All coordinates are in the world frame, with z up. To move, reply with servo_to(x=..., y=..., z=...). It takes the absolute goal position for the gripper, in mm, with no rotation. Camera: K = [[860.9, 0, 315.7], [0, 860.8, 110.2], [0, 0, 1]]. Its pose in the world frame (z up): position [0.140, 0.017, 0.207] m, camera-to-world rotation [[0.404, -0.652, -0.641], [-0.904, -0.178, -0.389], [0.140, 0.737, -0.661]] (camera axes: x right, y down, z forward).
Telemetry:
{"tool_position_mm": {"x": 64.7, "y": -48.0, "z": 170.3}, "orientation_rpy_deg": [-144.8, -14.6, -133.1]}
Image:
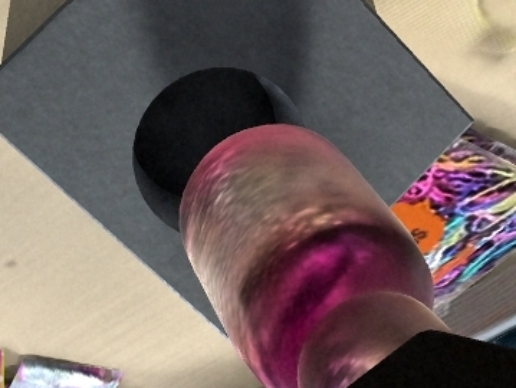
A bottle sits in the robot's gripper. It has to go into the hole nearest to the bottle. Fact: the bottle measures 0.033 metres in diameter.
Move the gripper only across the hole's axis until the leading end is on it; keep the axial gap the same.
servo_to(x=67.6, y=-41.1, z=166.4)
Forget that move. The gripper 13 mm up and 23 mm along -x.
servo_to(x=41.7, y=-48.0, z=183.3)
